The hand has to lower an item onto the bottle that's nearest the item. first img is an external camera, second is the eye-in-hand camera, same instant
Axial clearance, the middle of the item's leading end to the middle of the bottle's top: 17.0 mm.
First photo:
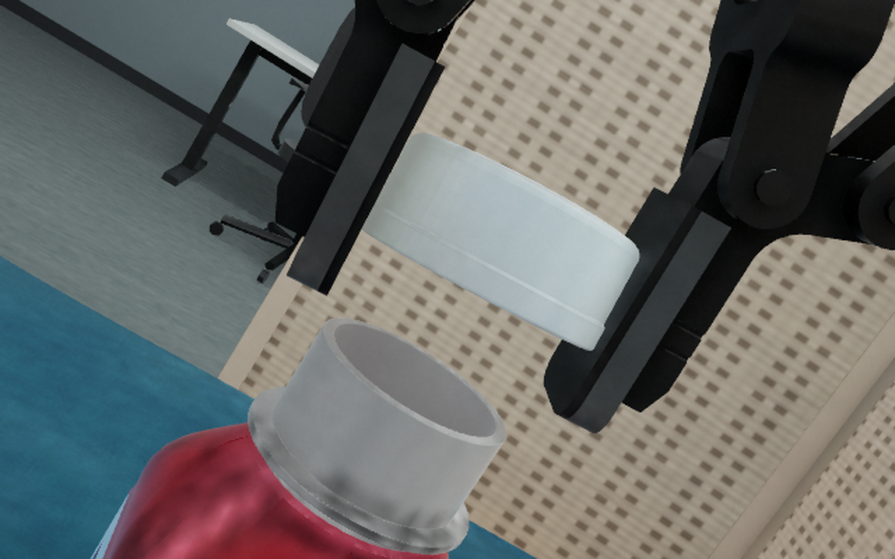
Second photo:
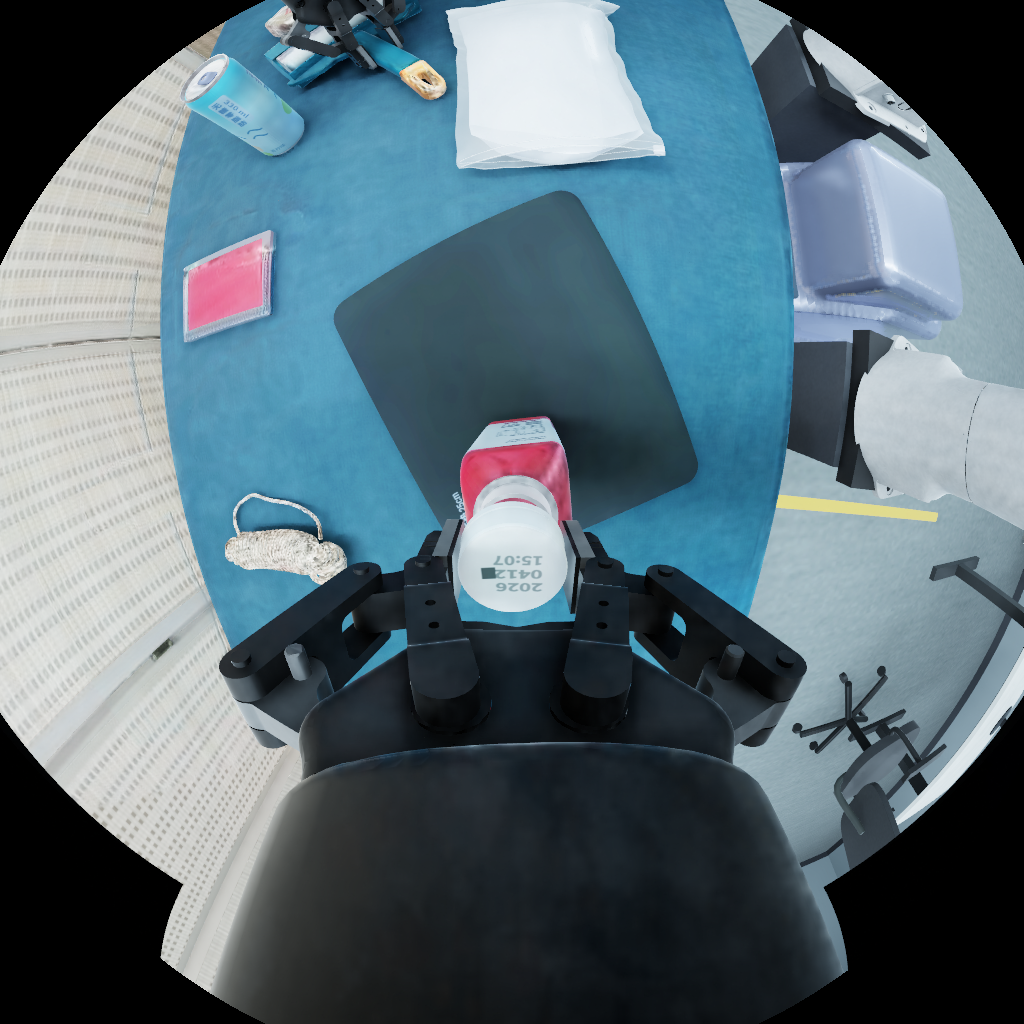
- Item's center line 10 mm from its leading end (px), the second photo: (512, 561)
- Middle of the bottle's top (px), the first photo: (417, 376)
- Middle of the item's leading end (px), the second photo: (512, 547)
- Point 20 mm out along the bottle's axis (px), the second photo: (511, 551)
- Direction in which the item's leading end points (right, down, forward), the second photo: [-0.01, -0.48, 0.88]
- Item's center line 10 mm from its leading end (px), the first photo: (506, 231)
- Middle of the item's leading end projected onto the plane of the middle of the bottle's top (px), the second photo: (514, 530)
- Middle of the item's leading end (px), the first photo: (475, 288)
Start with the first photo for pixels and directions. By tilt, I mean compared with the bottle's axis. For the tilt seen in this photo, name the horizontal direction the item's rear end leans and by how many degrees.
Left, 5°
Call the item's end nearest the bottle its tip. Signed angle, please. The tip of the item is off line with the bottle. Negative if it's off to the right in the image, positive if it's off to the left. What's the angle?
-5°
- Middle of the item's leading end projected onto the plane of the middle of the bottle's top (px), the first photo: (417, 377)
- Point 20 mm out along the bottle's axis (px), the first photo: (485, 272)
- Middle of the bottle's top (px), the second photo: (514, 531)
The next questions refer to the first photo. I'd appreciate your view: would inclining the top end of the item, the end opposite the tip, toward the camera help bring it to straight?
Yes
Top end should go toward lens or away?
toward
